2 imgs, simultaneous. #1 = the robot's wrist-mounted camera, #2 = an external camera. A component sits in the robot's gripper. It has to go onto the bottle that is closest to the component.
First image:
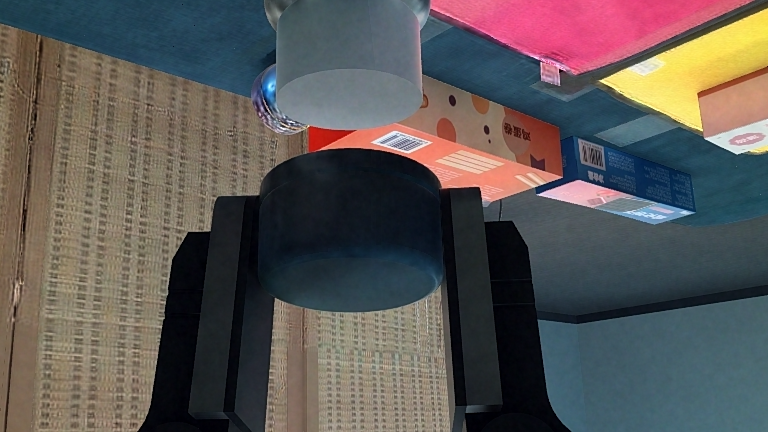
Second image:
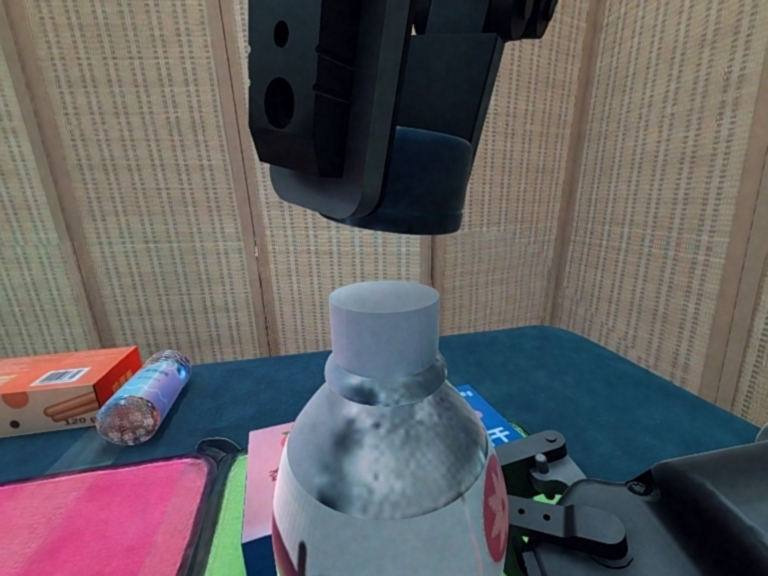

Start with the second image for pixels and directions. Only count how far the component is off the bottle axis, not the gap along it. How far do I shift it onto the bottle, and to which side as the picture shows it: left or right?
1 mm to the left
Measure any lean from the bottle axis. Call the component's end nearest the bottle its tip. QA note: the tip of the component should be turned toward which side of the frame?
Right
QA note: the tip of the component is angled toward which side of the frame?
Left
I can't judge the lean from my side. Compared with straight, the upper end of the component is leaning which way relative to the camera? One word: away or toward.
toward
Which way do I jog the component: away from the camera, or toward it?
away
